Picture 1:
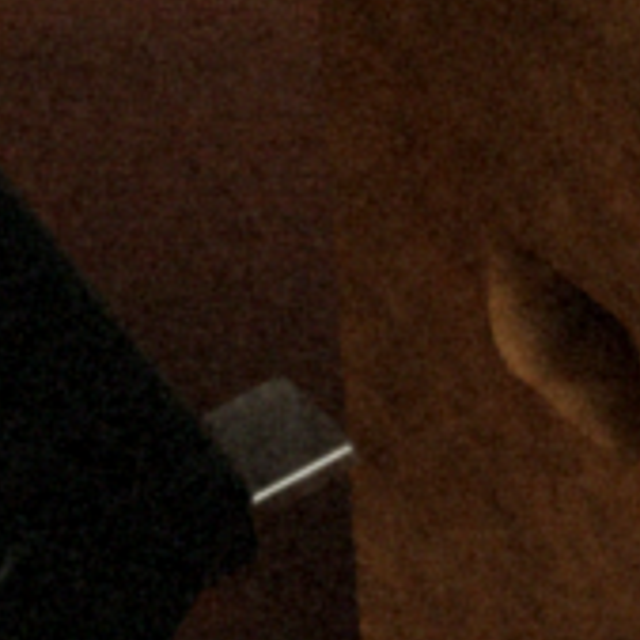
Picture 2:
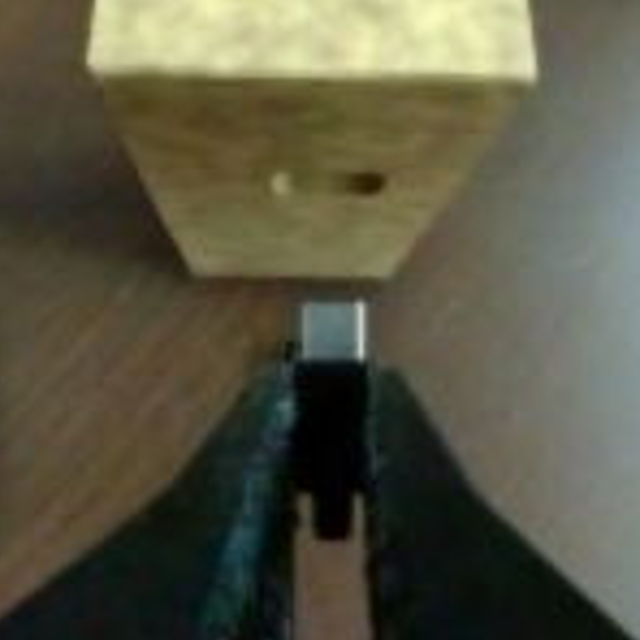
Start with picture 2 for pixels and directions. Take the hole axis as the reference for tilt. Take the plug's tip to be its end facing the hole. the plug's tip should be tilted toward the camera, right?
no
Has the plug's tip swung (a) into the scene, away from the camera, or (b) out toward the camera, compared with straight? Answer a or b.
b
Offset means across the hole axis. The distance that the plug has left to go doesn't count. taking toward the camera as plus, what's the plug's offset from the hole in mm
+3.5 mm
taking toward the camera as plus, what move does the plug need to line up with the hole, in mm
-3.5 mm
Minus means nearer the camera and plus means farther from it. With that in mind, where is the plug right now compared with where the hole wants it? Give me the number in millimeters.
-3.5 mm
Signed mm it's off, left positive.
-0.7 mm
